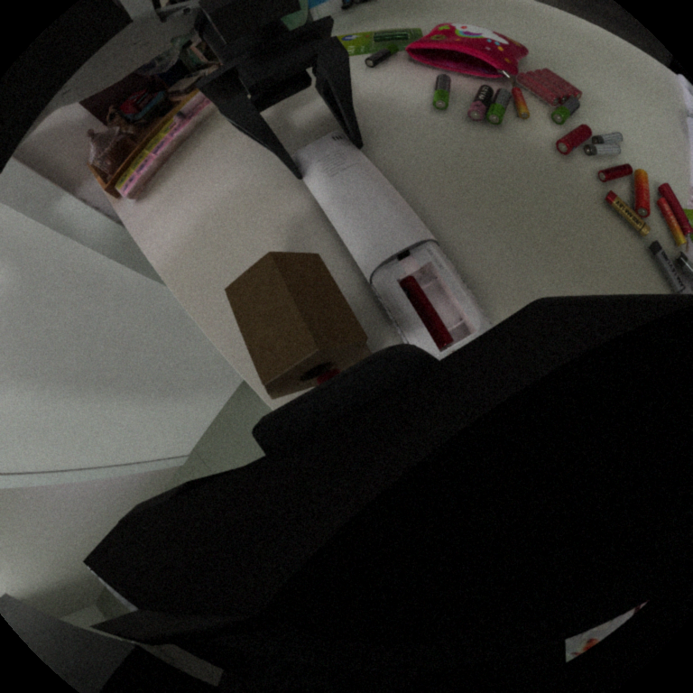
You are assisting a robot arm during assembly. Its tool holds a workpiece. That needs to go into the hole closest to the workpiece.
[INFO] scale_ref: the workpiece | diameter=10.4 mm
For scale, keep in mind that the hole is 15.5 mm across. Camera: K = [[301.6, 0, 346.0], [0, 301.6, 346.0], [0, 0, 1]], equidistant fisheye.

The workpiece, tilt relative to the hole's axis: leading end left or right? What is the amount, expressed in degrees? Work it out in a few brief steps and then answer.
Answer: Leading end at (327,374)
10 mm back along its center line: (339,396)
If it were straight, that would be at (339,397)
The difference has a component of 0.1 px left
At about 2.66 px/mm, that's 0.1 / 2.66 = 0.0 mm
Its rear end leans asin(0.0 / 10) = 0° that way
So: 0°
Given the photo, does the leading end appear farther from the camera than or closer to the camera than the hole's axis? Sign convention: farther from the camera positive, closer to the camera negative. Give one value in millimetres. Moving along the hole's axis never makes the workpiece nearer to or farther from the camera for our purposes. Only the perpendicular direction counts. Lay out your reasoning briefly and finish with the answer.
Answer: Leading end at (327,374), hole at (316,371)
Gap along the axis ≈ 3.3 mm
Pushed straight in, it lands at (323,367)
Its miss has a component of 1.1 px closer to the camera
Scale that way ≈ 0.64 px/mm
Offset = 1.1 / 0.64 = 1.7 mm
So: -1.7
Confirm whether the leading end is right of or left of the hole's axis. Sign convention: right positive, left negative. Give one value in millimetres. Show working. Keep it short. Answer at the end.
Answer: Leading end at (327,374), hole at (316,371)
Gap along the axis ≈ 3.3 mm
Pushed straight in, it lands at (323,367)
Its miss has a component of 8.2 px right
Scale that way ≈ 2.57 px/mm
Offset = 8.2 / 2.57 = 3.2 mm
So: 3.2
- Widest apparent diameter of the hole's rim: 39 px
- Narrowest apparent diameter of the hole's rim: 10 px
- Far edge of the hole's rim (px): (319,375)
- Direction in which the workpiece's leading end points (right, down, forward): [-0.46, -0.82, 0.34]
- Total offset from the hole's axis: 3.6 mm
